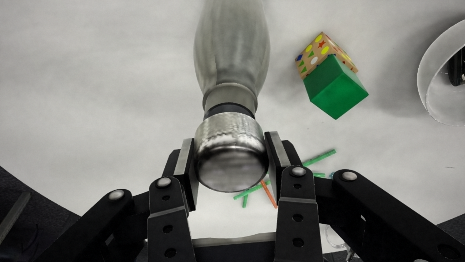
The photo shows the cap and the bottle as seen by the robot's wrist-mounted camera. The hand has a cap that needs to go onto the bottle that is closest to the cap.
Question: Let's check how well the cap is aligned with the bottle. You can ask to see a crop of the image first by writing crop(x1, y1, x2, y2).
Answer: crop(170, 90, 280, 200)
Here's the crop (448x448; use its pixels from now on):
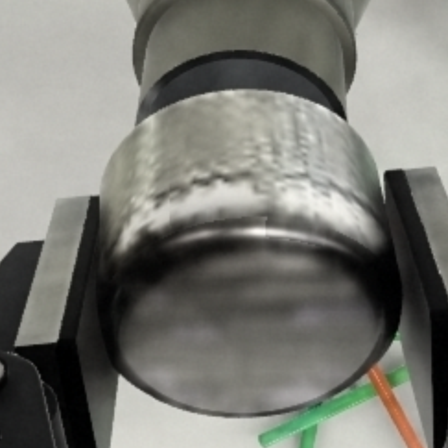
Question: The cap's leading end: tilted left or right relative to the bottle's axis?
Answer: Left
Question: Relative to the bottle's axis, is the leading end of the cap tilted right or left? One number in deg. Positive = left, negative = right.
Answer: 4
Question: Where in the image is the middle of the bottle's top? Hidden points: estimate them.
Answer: (241, 137)
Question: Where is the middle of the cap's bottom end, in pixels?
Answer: (239, 191)
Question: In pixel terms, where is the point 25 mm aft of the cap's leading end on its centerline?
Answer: (249, 330)
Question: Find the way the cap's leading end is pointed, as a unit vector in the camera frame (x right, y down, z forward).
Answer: [-0.06, -0.67, 0.74]
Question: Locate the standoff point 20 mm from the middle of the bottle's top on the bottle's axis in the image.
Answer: (238, 233)
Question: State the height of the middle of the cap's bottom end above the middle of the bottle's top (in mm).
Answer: 11.7 mm
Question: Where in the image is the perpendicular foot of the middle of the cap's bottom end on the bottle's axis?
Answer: (240, 191)
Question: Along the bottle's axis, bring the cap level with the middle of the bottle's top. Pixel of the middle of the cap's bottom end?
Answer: (241, 138)
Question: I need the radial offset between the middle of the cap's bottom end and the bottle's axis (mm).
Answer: 0.1 mm
